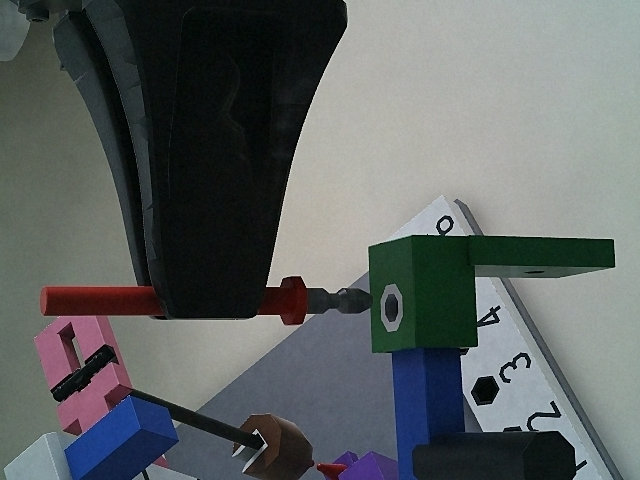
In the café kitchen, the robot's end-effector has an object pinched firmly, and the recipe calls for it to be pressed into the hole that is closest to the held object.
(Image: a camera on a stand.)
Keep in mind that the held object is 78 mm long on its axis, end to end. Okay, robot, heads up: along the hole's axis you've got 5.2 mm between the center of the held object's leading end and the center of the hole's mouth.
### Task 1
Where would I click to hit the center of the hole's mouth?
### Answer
[391, 307]
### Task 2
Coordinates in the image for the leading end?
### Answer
[371, 300]
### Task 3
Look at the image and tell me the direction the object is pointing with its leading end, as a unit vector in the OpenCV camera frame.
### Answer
[0.91, 0.02, 0.41]
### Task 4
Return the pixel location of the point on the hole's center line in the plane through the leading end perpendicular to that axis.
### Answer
[372, 307]
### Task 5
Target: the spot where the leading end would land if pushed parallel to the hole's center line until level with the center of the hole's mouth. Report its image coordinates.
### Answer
[391, 301]
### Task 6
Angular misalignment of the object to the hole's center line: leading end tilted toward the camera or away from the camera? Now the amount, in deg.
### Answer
toward, 1°
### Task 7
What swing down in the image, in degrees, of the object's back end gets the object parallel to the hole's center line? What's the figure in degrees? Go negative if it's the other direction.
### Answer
-1
